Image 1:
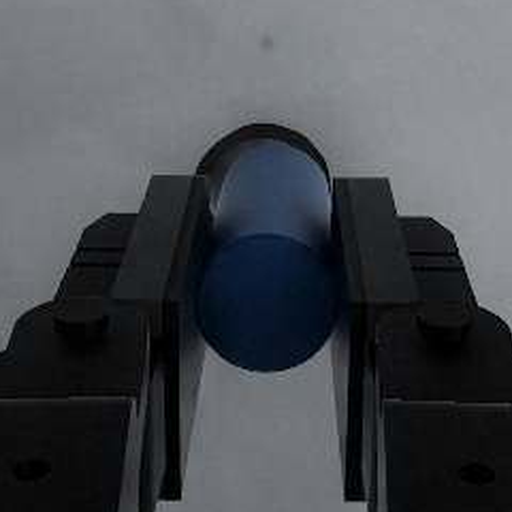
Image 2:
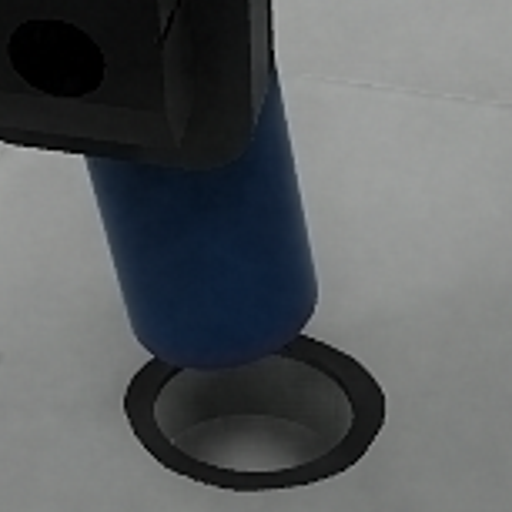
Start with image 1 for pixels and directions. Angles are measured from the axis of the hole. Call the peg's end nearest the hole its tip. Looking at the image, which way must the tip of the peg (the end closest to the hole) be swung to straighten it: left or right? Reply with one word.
left

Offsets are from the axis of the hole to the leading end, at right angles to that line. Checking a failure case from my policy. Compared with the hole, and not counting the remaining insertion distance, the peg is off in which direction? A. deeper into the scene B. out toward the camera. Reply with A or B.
B

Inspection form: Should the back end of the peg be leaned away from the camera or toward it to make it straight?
The back end should be leaned 11° away from the camera.

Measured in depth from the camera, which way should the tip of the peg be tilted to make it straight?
Toward the camera

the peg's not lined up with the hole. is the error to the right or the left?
to the right
